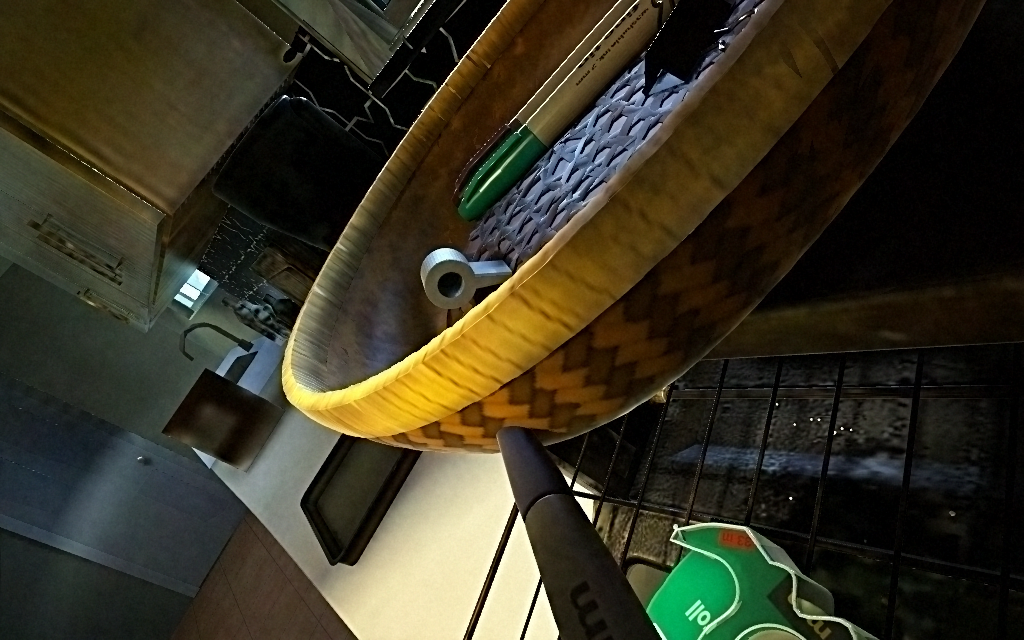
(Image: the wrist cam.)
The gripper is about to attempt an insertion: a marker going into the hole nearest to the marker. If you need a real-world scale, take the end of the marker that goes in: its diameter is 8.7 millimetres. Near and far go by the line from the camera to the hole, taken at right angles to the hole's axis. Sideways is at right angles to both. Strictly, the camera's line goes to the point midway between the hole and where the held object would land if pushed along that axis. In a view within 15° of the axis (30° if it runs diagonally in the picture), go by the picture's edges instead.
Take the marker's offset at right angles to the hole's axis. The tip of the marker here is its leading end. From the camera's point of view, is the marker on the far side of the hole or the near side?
The near side

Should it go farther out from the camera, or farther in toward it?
Farther out from the camera, 4.0 mm.

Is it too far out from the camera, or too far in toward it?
Too far in toward the camera, 4.0 mm.

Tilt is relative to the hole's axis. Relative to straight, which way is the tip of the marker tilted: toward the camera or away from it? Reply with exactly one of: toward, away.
toward
